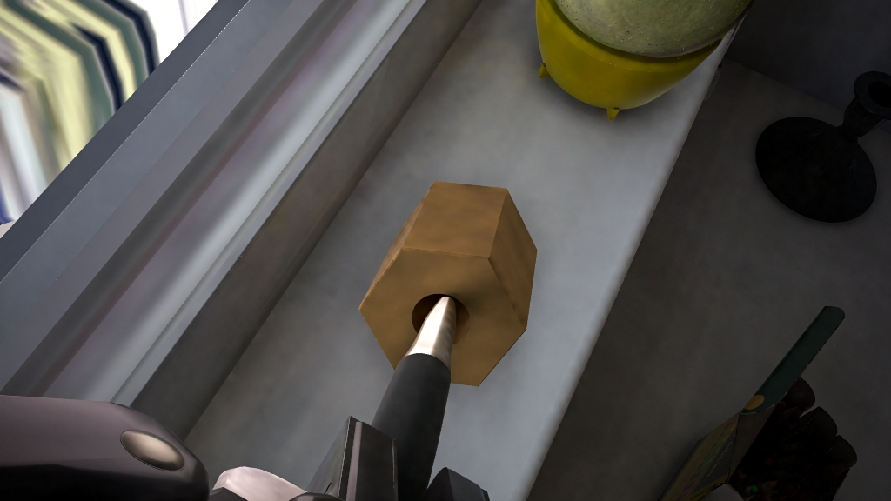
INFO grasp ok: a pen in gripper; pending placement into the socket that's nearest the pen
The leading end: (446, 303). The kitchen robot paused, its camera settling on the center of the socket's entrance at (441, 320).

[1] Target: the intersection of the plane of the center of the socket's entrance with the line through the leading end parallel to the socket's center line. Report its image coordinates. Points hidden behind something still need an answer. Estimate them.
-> (447, 300)
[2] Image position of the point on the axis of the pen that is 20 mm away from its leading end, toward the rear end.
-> (427, 363)
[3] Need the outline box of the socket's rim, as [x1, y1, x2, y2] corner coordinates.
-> [411, 293, 470, 346]
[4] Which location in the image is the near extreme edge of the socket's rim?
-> (449, 295)
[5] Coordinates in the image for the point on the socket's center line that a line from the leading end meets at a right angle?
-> (440, 323)
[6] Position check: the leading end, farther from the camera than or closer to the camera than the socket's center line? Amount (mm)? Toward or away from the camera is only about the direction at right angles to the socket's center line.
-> 4.9 mm closer
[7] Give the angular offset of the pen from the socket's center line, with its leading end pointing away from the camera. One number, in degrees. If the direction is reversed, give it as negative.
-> -6
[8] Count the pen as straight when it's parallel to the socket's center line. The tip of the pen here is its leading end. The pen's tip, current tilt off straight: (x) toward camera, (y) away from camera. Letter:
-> x
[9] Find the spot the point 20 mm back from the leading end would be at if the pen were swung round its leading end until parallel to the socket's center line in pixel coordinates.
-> (430, 354)
